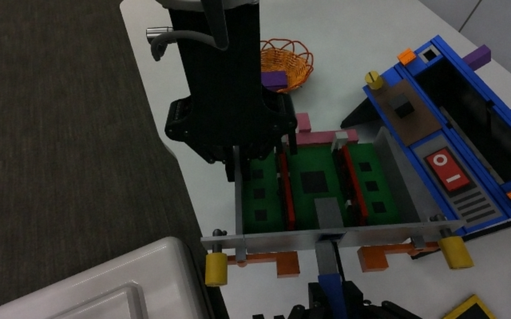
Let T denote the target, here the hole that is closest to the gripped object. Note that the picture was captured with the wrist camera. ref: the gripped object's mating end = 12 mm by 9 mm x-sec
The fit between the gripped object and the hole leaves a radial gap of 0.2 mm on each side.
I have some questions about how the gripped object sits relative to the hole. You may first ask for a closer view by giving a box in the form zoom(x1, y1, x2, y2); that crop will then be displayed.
zoom(270, 219, 370, 319)
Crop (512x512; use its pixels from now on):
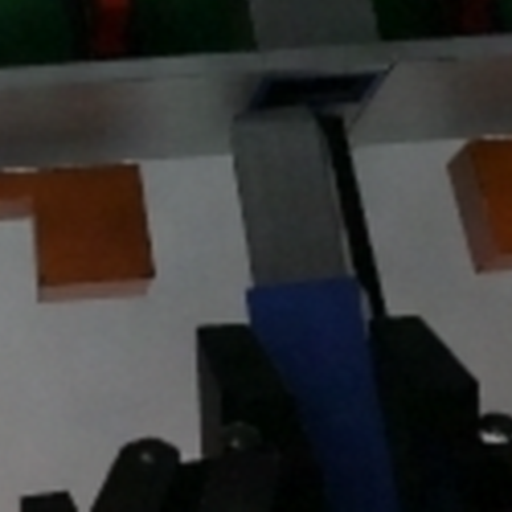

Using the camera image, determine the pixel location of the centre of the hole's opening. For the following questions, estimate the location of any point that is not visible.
(316, 91)

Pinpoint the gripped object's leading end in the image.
(274, 115)

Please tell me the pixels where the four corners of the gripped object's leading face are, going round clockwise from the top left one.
(229, 113), (309, 100), (318, 117), (241, 130)

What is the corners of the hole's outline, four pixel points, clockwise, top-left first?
(276, 82), (372, 76), (355, 100), (263, 106)

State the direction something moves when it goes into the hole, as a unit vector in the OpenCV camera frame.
[-0.05, -0.82, 0.57]

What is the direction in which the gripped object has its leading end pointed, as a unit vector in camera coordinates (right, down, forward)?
[-0.04, -0.82, 0.58]

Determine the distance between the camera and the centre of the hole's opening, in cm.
21.2 cm

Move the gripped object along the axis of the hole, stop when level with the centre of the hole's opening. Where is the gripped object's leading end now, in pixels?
(270, 97)

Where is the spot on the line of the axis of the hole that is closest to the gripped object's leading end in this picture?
(320, 110)

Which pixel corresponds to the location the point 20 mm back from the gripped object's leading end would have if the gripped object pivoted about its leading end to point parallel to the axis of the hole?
(303, 267)

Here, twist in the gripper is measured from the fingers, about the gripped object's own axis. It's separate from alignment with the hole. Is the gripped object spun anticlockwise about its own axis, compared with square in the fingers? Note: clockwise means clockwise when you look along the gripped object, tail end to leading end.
yes

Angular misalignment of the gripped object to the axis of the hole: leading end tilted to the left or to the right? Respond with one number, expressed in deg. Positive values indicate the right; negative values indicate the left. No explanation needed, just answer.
1

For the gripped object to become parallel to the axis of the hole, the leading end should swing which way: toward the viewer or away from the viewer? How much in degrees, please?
1 deg toward

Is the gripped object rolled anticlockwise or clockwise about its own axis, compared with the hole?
anticlockwise

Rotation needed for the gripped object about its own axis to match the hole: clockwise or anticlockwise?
clockwise

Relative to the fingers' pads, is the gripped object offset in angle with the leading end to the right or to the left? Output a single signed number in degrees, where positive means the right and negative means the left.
0
